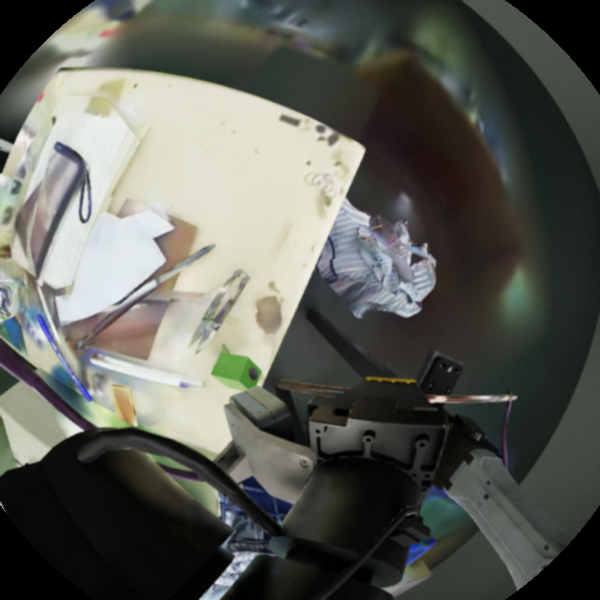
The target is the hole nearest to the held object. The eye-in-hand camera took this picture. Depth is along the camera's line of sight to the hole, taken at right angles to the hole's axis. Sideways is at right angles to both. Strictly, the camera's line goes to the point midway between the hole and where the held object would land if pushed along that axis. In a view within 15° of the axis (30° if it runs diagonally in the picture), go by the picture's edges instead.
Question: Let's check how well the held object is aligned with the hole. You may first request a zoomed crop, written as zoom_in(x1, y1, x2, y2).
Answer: zoom_in(230, 320, 330, 420)
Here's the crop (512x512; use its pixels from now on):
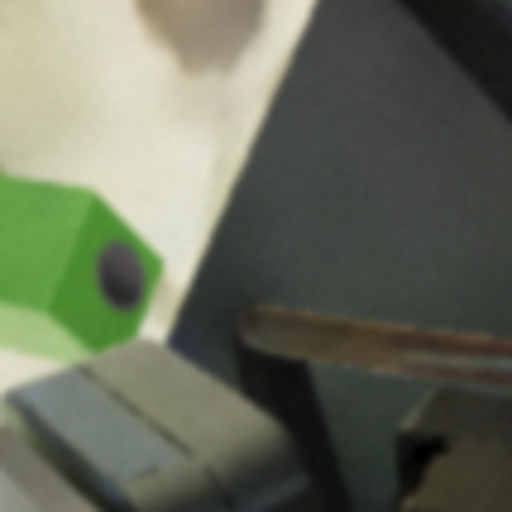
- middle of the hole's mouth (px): (121, 277)
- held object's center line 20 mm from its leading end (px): (347, 343)
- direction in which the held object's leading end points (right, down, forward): [-0.91, 0.00, 0.42]
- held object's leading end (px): (249, 327)
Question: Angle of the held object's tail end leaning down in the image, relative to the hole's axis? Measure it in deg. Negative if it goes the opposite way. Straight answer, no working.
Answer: 0
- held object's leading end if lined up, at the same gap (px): (249, 298)
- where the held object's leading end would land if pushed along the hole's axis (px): (122, 304)
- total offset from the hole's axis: 6 mm
